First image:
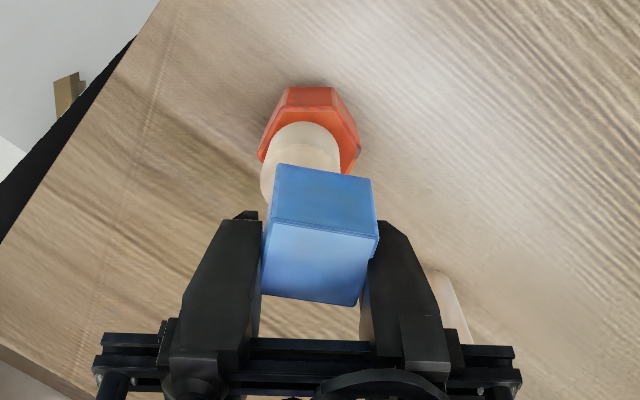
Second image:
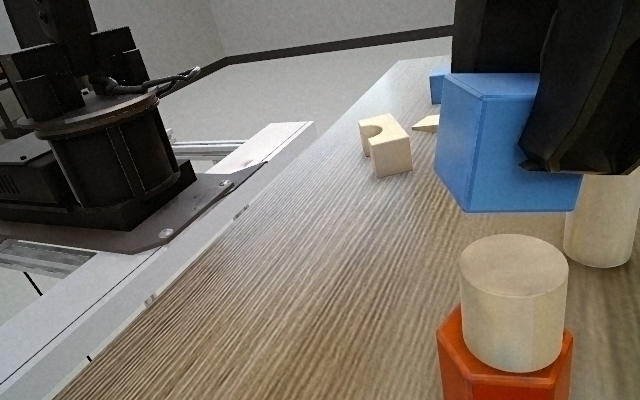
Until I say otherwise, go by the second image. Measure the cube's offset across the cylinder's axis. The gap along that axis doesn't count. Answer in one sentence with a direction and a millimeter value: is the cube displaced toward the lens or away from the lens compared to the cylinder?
It is displaced 4.5 mm away from the lens.
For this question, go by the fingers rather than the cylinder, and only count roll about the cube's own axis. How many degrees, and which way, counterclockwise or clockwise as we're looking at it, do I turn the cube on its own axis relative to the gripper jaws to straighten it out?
9 degrees counterclockwise
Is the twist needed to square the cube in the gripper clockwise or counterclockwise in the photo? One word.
counterclockwise
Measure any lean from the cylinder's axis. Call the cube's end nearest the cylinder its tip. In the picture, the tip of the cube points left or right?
left
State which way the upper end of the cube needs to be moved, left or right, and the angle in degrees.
Left, 10 degrees
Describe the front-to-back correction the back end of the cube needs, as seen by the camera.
Leaning toward the camera
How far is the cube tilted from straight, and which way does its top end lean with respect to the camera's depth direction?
7 degrees, top end away from the camera
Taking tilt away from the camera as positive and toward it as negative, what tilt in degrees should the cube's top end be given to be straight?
-7°
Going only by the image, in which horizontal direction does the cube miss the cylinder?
Leftward
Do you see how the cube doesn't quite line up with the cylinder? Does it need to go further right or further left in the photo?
It needs to go further right.
